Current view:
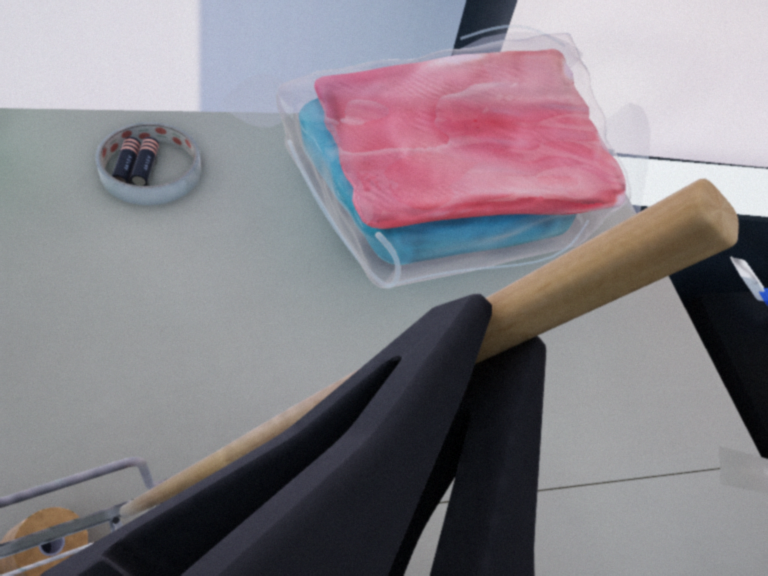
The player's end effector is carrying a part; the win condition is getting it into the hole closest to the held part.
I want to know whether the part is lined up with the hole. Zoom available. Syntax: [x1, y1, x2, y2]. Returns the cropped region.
[30, 426, 180, 576]
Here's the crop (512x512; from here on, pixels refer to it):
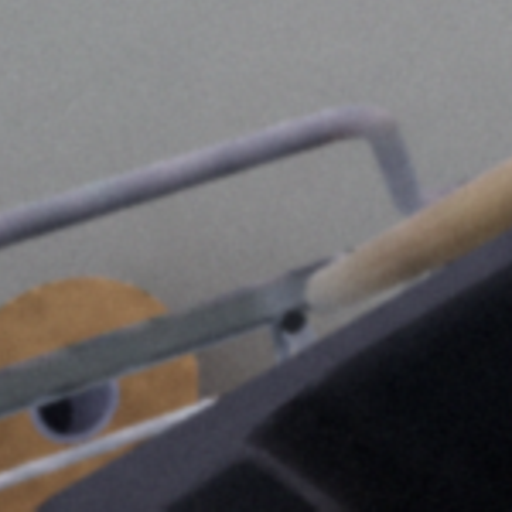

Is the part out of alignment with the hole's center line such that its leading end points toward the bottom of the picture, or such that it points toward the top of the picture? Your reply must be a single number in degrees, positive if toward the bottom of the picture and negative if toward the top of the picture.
-1.4

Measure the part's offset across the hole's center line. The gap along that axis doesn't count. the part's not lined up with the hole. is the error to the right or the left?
to the right

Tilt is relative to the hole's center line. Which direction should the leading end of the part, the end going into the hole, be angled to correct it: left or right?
left

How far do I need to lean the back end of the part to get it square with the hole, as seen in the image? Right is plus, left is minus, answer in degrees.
2.7°

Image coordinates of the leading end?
(327, 291)

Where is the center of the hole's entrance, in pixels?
(74, 399)

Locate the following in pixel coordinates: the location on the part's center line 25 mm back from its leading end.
(396, 256)

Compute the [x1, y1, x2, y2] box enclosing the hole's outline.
[37, 363, 111, 435]

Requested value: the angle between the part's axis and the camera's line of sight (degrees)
16.8

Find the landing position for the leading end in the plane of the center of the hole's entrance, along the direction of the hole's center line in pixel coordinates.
(82, 410)

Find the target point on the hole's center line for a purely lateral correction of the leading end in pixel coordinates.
(317, 277)
